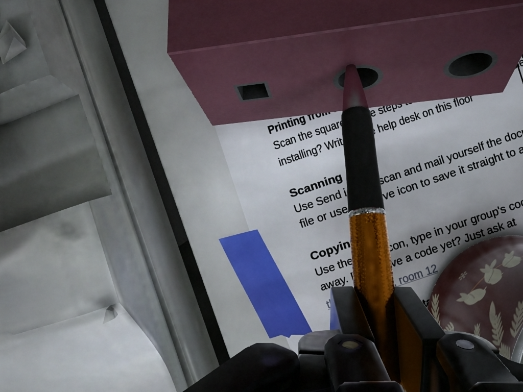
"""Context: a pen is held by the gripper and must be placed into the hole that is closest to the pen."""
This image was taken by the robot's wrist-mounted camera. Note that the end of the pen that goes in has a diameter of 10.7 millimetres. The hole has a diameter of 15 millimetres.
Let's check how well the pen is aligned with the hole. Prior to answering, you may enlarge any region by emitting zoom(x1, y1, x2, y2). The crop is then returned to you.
zoom(270, 0, 420, 150)
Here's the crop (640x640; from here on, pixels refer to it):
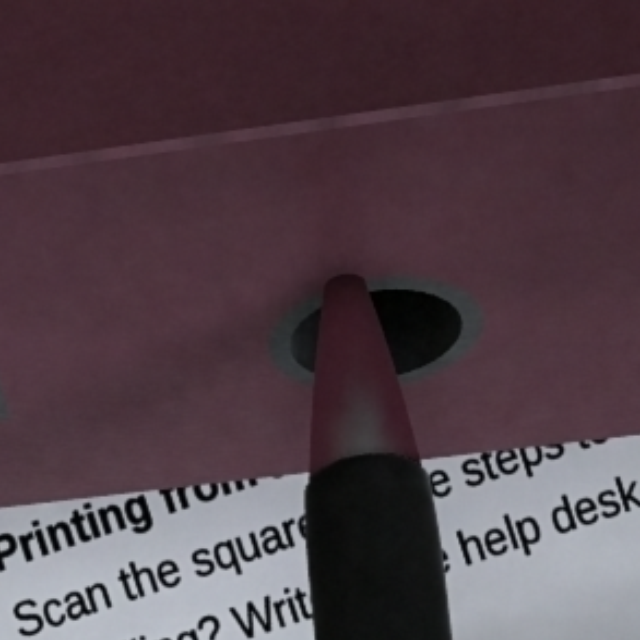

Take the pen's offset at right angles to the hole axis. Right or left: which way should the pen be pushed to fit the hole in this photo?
It should be pushed to the right.

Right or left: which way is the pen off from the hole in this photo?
It's off to the left.

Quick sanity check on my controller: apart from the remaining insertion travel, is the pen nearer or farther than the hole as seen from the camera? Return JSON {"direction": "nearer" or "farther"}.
{"direction": "nearer"}

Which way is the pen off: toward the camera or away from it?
Toward the camera, 10.1 mm.

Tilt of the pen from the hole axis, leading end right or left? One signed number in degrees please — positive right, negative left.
0
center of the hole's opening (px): (375, 336)
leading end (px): (344, 284)
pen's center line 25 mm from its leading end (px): (373, 555)
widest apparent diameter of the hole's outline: 174 px
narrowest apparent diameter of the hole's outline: 88 px
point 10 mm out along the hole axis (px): (386, 436)
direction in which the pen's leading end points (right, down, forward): [-0.04, -0.95, 0.30]
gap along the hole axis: 0.6 mm
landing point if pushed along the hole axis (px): (343, 278)
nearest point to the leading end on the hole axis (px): (376, 342)
